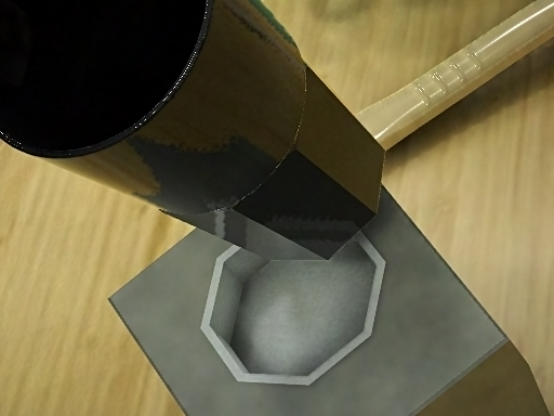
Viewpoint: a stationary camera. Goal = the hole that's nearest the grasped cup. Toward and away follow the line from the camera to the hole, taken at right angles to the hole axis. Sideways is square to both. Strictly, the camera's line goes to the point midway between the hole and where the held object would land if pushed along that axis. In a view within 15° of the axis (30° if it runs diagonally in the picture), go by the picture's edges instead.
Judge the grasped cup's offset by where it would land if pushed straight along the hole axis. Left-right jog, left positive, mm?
27 mm
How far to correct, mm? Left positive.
27 mm
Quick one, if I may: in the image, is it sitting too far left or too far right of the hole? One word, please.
right
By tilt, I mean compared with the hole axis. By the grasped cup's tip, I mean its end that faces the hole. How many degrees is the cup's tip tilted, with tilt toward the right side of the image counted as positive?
8°
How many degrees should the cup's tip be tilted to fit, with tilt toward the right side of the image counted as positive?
-8°
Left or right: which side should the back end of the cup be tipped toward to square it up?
Right
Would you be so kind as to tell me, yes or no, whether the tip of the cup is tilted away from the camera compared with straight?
Yes
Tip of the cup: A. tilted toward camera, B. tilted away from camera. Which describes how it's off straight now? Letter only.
B
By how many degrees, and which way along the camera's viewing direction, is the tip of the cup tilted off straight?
3° away from the camera
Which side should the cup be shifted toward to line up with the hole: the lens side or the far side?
the lens side
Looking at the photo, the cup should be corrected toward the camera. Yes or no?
Yes
